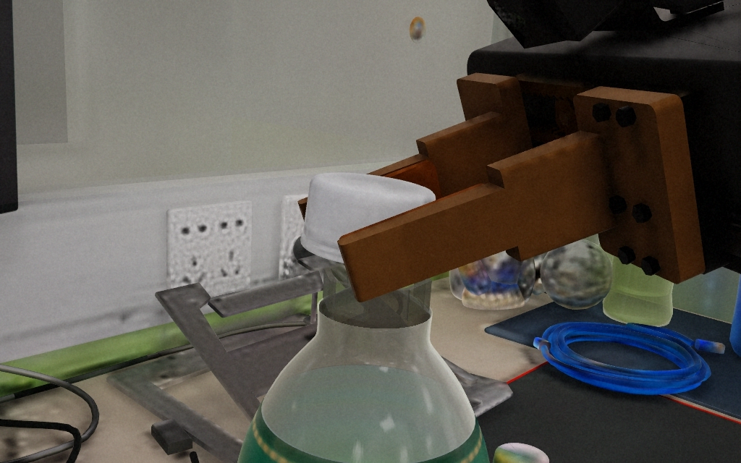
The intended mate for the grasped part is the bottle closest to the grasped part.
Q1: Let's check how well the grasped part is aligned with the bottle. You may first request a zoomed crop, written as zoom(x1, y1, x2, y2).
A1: zoom(270, 130, 490, 350)
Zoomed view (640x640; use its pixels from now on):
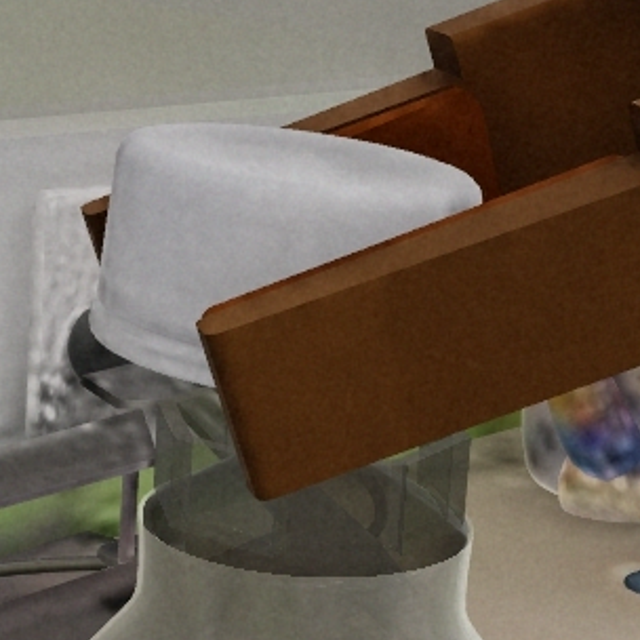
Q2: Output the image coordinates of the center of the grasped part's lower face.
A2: (275, 349)
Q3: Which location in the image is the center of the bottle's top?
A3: (312, 419)
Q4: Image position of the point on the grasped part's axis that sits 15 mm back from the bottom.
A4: (300, 168)
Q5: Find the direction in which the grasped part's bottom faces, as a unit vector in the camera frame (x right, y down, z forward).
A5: [-0.13, 0.97, 0.22]
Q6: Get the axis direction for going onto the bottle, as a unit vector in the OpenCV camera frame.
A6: [-0.06, 0.97, 0.23]
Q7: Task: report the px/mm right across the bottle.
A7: 12.6
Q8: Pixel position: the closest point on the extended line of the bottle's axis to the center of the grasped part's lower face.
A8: (315, 368)
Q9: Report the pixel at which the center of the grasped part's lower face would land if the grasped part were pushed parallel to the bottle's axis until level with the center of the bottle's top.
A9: (272, 399)
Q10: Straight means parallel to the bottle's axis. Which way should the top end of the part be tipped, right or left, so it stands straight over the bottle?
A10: It should be tipped left.
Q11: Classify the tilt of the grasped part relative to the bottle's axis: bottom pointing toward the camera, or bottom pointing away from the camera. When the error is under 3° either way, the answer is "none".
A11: none
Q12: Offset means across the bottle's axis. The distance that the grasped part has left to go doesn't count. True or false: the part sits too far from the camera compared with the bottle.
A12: True
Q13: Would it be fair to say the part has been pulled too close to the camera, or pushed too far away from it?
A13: pushed
